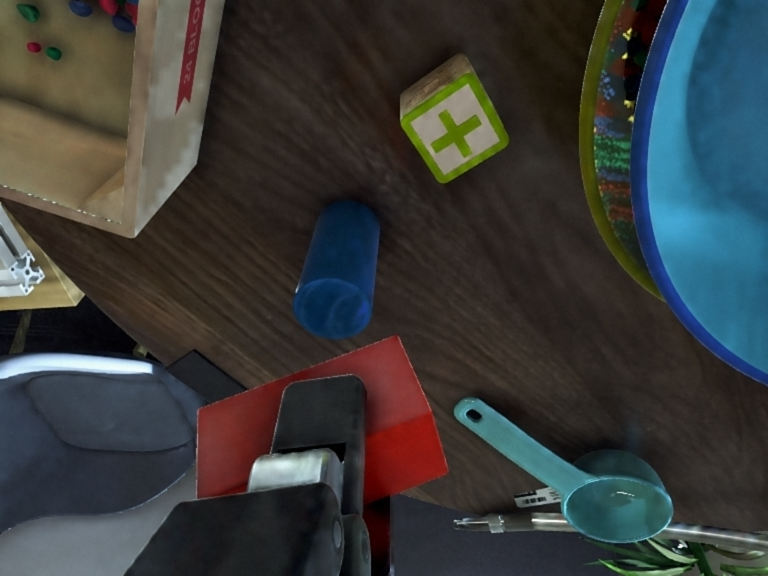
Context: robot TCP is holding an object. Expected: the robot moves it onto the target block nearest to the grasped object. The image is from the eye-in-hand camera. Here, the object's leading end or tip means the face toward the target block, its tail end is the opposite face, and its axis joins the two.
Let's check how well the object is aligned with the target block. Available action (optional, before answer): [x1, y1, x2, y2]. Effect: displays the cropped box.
[170, 220, 490, 540]
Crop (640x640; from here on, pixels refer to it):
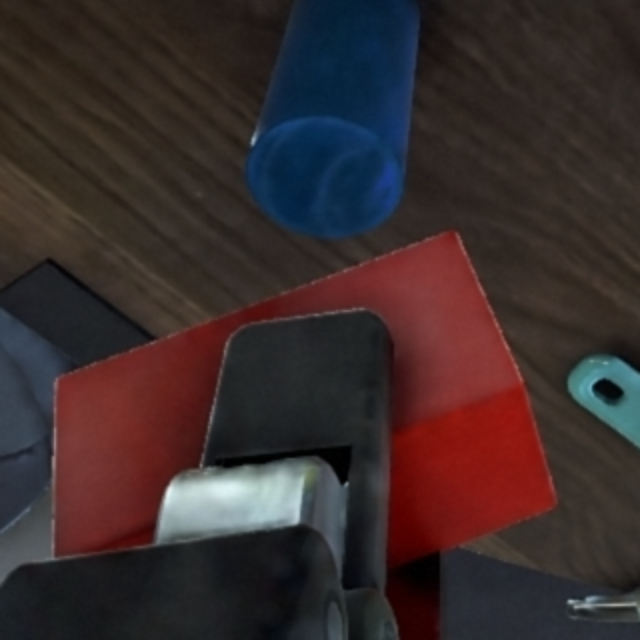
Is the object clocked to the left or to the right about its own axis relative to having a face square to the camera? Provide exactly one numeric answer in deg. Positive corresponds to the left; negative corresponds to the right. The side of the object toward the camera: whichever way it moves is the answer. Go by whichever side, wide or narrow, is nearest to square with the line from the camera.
10.2
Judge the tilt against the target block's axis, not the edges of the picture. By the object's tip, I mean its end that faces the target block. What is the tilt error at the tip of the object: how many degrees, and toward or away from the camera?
4.4° away from the camera
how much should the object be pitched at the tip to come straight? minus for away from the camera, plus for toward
+4.4°
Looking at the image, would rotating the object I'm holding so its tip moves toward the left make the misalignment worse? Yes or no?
Yes
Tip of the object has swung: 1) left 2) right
1
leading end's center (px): (289, 362)
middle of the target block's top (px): (324, 180)
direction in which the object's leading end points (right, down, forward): [-0.27, -0.57, 0.78]
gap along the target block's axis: 43.7 mm
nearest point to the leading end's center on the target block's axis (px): (289, 363)
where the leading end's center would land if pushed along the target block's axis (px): (324, 180)
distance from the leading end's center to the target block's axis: 0.2 mm
